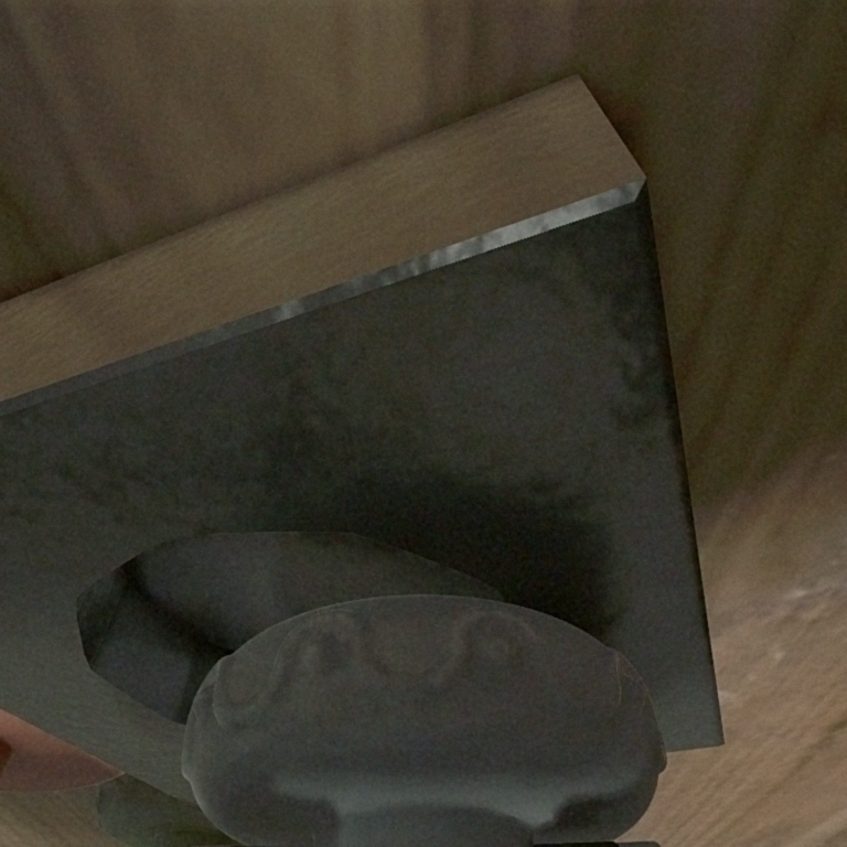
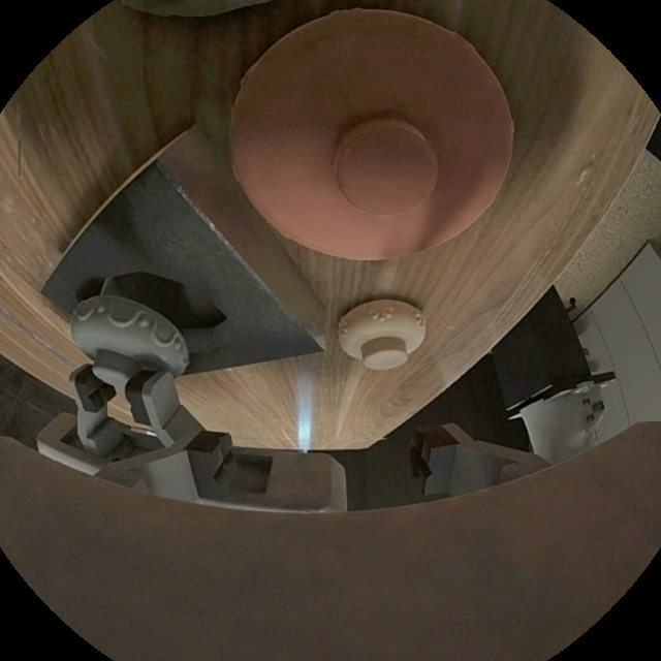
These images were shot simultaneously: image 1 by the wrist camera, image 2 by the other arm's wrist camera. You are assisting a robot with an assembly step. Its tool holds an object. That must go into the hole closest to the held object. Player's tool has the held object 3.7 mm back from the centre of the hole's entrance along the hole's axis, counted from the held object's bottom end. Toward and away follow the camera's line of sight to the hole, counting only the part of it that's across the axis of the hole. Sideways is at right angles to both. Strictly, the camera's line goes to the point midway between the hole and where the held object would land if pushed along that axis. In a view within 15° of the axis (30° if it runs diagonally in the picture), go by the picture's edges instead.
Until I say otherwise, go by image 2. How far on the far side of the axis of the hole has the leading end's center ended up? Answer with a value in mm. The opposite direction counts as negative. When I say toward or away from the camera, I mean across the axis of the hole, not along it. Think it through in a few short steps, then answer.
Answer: Image 2: leading end at [133, 328], hole at [162, 320]
Image 1: leading end at [424, 690], hole at [310, 665]
Let g be the gap along the axis, d the offset away from image 2's camera, and s the offset to the right in image 2
s ≈ -12.2 mm
In image 2 it looks 8.4 mm out along the axis: 0.89 g + 0.46 d + 0.02 s = 8.4
In image 1 it looks 1.8 mm out along the axis: 0.9 g - 0.37 d - 0.23 s = 1.8
Solving: g = 3.7 mm, d = 11.7 mm
=> 11.7

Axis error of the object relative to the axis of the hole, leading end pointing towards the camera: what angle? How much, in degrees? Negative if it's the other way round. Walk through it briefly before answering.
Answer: If it were straight, the object would be seen about 66° from end-on
It's seen about 66° from end-on
Its rear end leans 66 - 66 = 0°
=> 0

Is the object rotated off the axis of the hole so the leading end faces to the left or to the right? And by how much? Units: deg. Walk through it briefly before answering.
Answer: Leading end at [133, 328]
20 mm back along its center line: [120, 367]
If it were straight, that would be at [121, 367]
The difference has a component of 0.4 px to the left
At about 2.09 px/mm, that's 0.4 / 2.09 = 0.2 mm
Its rear end leans asin(0.2 / 20) = 1° that way, so its leading end points to the right
=> Right, 1°
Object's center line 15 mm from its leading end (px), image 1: [423, 809]
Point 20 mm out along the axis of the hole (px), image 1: [287, 819]
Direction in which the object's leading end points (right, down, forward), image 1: [0.00, -0.68, 0.73]
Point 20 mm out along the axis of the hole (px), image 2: [150, 360]
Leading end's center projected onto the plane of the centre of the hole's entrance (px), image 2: [135, 321]
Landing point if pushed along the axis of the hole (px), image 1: [424, 665]
